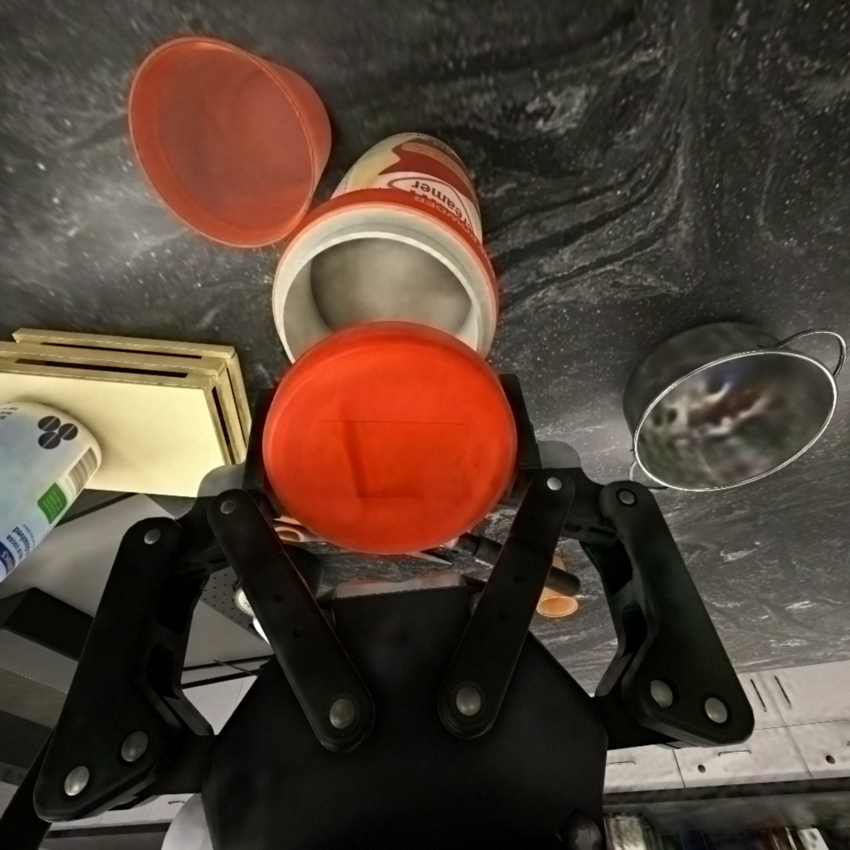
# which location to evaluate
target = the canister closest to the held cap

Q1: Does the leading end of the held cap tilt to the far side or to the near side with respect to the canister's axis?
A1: Far side
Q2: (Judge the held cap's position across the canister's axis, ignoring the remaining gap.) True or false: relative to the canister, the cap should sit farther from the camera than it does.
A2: False
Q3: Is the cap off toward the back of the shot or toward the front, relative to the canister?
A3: Toward the back
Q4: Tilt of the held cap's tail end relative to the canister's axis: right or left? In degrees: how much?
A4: Right, 4°
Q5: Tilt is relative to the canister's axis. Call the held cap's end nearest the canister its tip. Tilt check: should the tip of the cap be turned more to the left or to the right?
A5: right
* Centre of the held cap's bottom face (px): (392, 438)
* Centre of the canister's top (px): (380, 337)
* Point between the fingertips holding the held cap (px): (390, 382)
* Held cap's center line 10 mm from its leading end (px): (393, 456)
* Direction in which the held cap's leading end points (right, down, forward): [-0.08, -0.49, 0.87]
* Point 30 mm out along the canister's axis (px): (367, 393)
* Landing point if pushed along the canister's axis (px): (398, 397)
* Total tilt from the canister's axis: 13°
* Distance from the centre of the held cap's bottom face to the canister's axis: 23.6 mm
